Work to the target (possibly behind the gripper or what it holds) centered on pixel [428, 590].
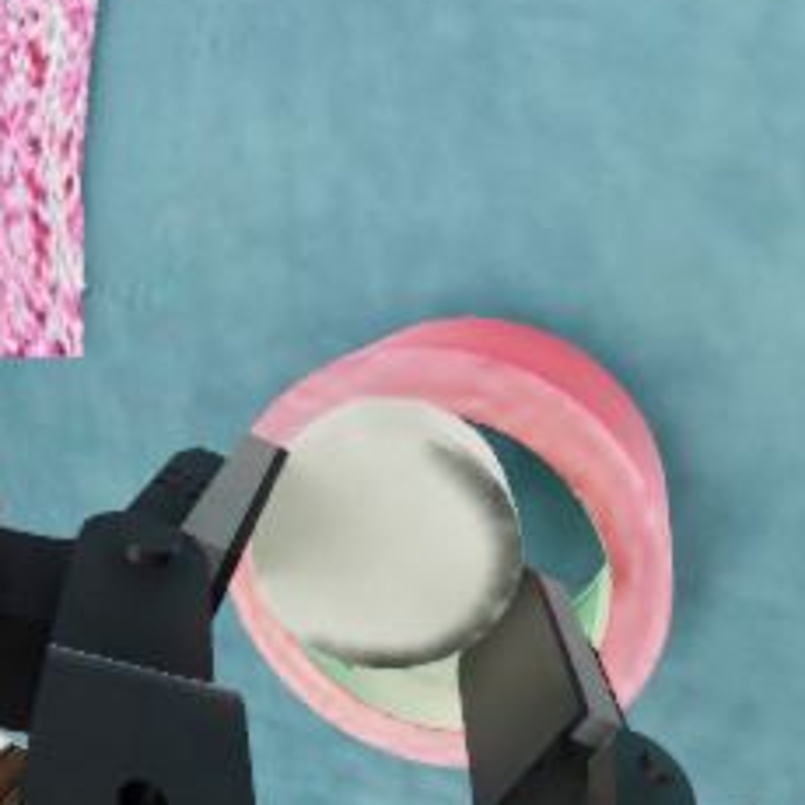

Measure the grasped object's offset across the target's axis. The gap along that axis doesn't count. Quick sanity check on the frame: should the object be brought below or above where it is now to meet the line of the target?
Below
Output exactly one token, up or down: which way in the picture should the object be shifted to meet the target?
down
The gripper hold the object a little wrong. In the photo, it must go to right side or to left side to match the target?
Right side
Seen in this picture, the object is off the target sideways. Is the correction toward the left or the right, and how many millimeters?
Toward the right, 2.8 mm
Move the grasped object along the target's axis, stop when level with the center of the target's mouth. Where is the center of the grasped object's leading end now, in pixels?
(419, 476)
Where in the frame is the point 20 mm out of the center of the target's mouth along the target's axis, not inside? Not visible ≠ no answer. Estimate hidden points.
(397, 642)
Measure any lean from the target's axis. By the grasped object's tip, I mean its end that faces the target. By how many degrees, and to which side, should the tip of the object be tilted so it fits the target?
17° to the right
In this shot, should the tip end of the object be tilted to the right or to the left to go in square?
It should be tilted to the right.
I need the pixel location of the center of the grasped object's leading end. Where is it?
(389, 511)
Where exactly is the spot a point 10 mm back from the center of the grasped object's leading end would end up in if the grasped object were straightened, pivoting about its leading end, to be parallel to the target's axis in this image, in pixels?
(369, 535)
